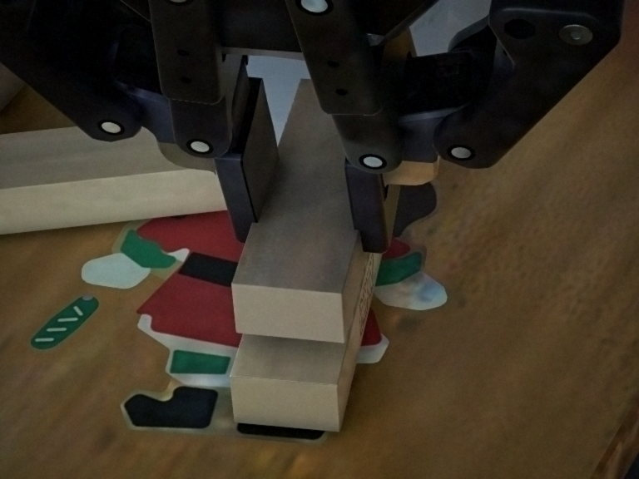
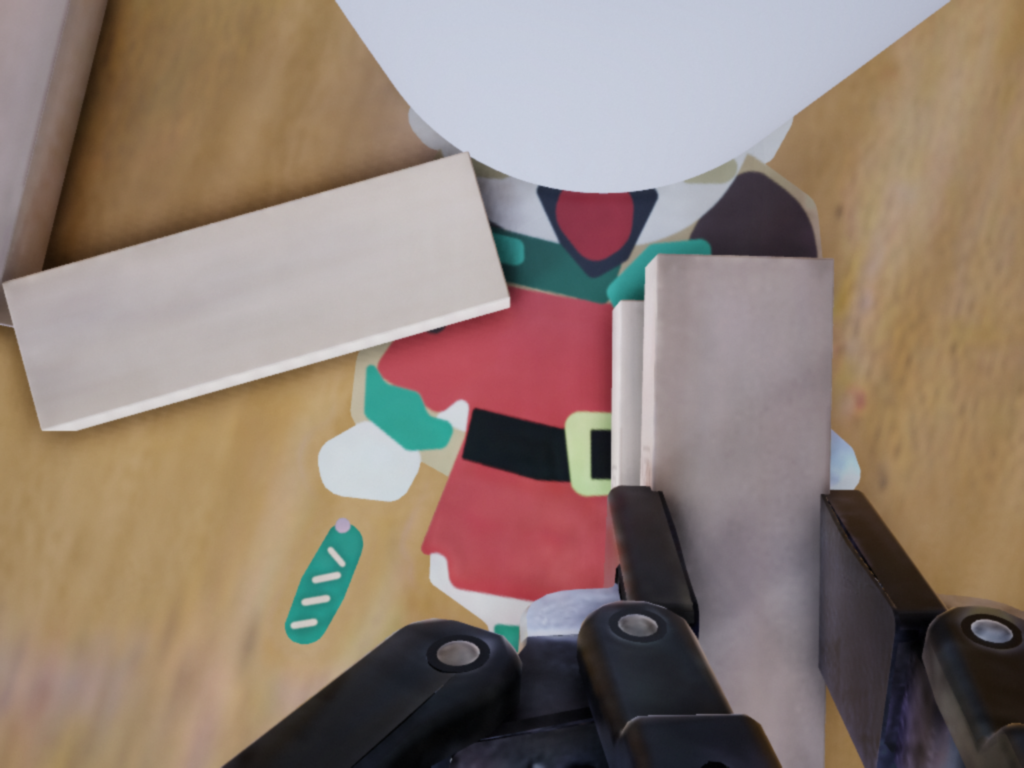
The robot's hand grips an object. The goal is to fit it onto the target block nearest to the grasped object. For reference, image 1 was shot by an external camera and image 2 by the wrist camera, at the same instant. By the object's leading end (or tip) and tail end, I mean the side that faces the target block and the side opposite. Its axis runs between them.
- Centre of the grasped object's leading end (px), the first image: x=322, y=227
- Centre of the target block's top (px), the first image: x=313, y=270
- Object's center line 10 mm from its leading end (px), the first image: x=320, y=193
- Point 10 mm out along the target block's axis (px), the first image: x=311, y=237
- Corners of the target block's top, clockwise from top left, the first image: x=292, y=169, x=390, y=176, x=338, y=386, x=227, y=377
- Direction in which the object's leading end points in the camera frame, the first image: [0.05, 0.77, 0.64]
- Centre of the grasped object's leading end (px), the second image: x=721, y=529
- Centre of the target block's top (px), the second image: x=695, y=544
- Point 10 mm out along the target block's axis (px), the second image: x=706, y=550
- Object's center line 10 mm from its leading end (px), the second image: x=734, y=536
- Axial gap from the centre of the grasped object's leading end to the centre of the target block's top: 10.6 mm
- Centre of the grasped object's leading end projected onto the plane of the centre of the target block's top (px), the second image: x=709, y=523
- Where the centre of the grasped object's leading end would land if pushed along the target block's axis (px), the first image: x=324, y=262

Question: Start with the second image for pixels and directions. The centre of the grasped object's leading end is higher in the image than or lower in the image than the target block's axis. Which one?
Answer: Higher

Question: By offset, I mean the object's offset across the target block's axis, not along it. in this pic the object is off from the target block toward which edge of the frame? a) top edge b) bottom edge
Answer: a

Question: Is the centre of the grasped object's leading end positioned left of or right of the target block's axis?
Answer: Right

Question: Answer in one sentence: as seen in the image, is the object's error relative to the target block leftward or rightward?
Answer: Its error is rightward.

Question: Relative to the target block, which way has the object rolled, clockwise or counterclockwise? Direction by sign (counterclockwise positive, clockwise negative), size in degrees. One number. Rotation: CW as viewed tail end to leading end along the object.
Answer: -0.6

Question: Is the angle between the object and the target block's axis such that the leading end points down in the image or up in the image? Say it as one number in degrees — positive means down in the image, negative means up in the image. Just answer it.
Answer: -1.0

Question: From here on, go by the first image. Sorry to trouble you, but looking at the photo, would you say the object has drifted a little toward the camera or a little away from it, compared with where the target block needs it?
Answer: away
